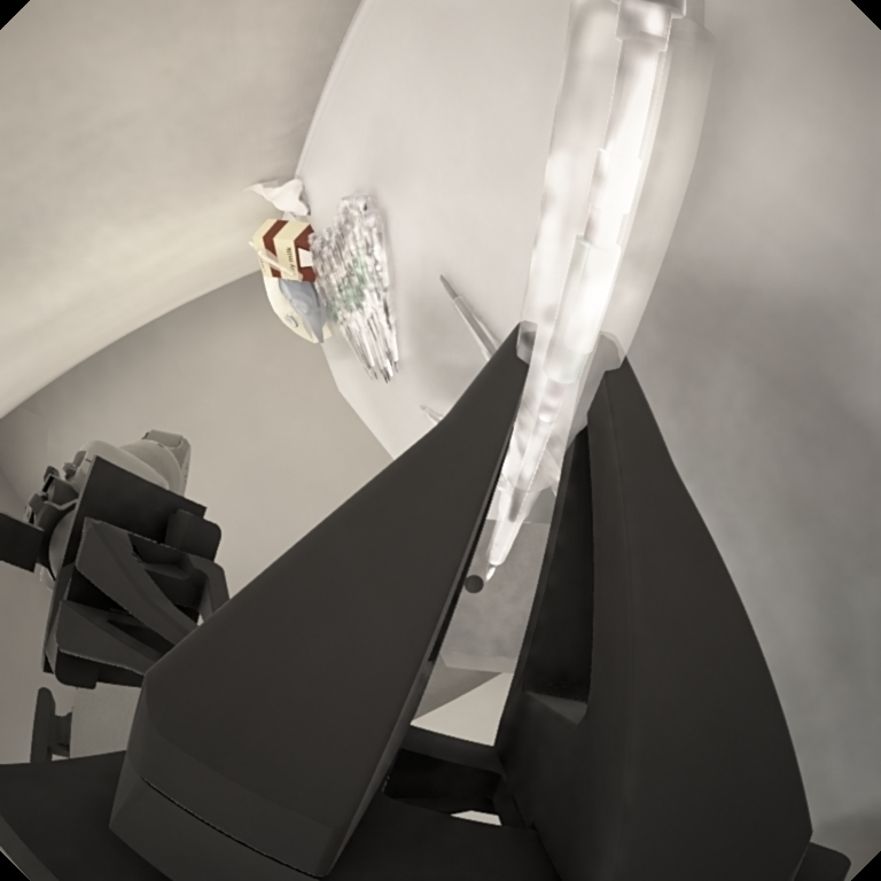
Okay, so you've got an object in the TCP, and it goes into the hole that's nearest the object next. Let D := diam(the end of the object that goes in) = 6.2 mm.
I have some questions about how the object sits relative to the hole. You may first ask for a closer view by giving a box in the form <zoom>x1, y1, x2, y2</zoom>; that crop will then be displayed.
<zoom>420, 520, 540, 640</zoom>
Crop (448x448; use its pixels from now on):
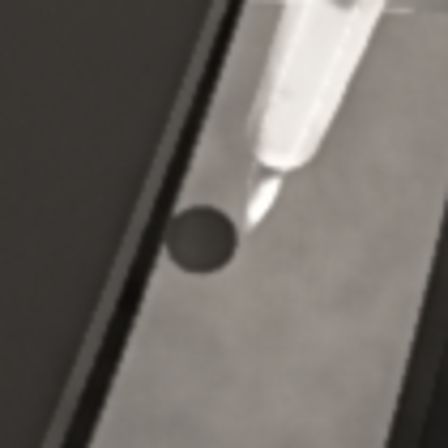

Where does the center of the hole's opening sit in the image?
(201, 239)

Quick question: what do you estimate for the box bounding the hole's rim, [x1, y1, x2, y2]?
[164, 205, 238, 274]

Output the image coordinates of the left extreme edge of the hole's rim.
(164, 235)

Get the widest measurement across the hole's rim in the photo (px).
74

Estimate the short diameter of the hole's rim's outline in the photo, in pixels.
69

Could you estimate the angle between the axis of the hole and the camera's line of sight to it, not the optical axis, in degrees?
17

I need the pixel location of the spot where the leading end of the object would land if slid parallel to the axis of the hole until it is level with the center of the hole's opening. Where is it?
(244, 257)

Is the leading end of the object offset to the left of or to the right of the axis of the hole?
right

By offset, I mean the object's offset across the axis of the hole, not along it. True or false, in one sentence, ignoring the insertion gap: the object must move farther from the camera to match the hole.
True, it must move farther from the camera.

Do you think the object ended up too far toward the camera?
Yes

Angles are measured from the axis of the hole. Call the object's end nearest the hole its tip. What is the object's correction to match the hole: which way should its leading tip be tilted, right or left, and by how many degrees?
Right, 5 degrees

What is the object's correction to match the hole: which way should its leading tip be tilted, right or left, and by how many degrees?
Right, 5 degrees

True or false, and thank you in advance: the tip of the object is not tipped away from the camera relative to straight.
True

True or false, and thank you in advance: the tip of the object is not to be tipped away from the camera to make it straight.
False

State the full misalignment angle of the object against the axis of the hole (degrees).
7
